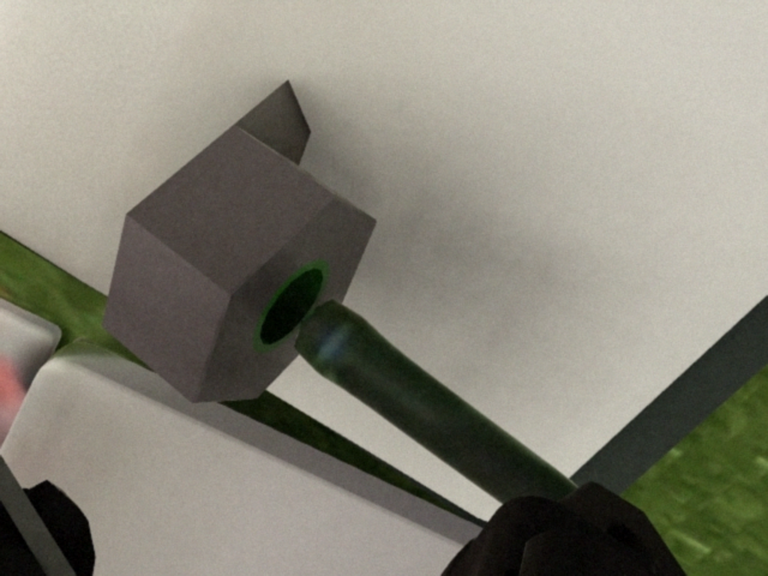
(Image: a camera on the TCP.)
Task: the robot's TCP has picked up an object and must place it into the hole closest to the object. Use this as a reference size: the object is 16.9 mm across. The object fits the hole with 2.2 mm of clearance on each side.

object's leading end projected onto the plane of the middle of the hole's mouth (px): (300, 314)
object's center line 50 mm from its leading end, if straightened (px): (476, 448)
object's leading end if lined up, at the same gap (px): (301, 313)

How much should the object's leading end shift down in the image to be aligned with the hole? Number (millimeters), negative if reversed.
0

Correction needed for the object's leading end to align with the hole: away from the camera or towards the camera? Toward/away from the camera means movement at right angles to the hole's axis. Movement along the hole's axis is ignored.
towards

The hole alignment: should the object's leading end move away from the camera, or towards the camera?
towards
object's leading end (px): (309, 321)
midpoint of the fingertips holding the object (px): (597, 519)
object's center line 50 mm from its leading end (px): (476, 448)
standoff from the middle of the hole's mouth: 3 mm
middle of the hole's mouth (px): (292, 306)
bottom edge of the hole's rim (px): (263, 344)
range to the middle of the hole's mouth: 19.4 cm
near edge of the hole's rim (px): (278, 296)
